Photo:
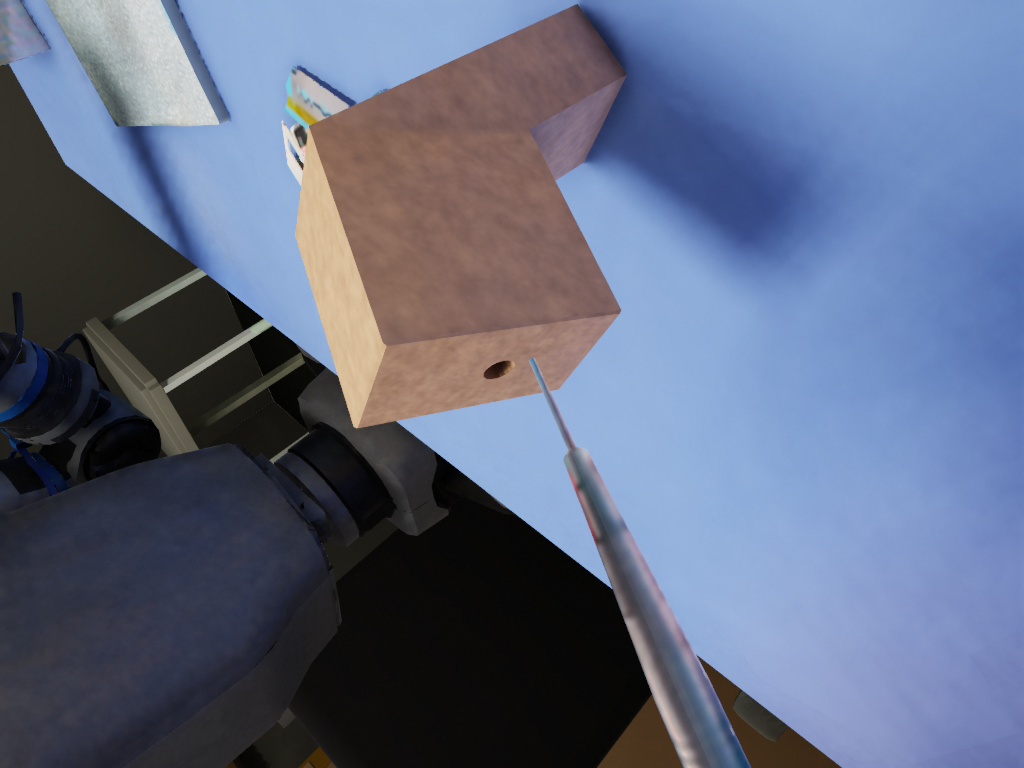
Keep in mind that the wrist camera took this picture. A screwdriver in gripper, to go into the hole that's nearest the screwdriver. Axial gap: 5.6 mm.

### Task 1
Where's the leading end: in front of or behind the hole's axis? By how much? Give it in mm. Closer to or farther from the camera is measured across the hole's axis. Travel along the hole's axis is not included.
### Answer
In front, 11.6 mm

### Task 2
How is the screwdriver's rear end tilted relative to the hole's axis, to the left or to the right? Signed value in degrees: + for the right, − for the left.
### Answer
1
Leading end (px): (531, 359)
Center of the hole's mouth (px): (498, 370)
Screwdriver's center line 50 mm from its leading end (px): (657, 635)
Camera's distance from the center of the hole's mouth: 13.5 cm
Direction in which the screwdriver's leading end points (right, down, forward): [-0.37, -0.85, 0.38]
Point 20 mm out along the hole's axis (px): (536, 460)
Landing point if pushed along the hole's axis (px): (520, 333)
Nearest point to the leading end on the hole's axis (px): (508, 394)
